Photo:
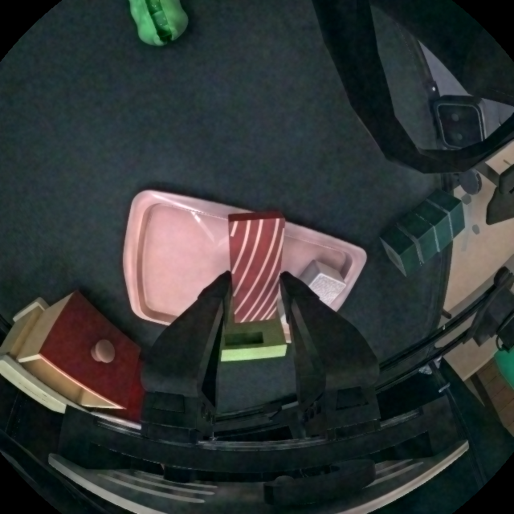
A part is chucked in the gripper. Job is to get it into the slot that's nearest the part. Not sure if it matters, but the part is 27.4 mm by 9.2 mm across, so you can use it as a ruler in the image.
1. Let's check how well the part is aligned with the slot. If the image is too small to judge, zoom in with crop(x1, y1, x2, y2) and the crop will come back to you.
crop(130, 150, 330, 350)
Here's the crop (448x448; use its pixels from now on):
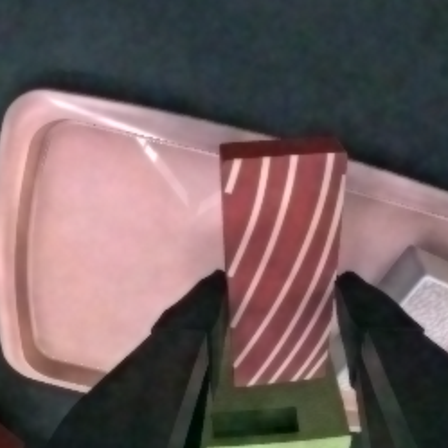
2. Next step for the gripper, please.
Roll the part 4.6° clockwise, as seen from its back end. Shift the part 8 mm left and 4 mm towards the camera. Then guide it straight in.
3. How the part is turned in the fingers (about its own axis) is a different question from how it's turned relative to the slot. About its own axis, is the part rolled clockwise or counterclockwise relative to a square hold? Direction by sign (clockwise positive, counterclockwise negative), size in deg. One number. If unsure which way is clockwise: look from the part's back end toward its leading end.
-9.9
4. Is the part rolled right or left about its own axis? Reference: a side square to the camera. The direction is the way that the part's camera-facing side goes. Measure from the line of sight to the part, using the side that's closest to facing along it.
Right
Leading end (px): (277, 371)
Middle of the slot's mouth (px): (253, 422)
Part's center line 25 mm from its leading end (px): (279, 311)
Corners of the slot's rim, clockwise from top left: (210, 412), (295, 406), (299, 432), (210, 438)
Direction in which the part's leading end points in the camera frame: [-0.02, 0.83, 0.56]
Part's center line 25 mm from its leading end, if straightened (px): (277, 311)
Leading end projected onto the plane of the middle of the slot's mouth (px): (278, 412)
